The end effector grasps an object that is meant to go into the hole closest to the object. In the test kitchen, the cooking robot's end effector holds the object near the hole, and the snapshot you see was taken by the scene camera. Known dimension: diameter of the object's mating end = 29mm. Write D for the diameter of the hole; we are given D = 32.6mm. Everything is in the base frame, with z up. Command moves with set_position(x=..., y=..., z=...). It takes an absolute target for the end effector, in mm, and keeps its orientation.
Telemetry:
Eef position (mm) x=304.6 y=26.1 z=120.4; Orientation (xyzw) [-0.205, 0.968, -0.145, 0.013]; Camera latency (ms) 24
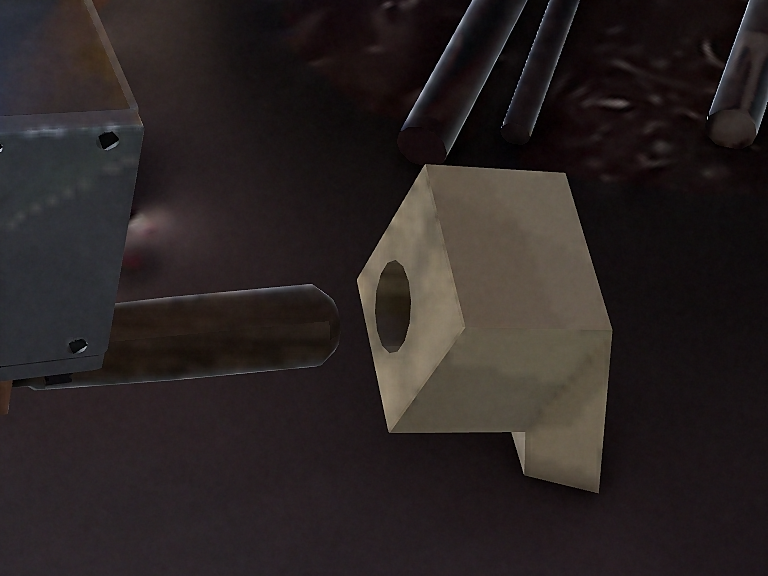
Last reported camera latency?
24 ms

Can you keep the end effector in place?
set_position(x=304.6, y=26.1, z=120.4)
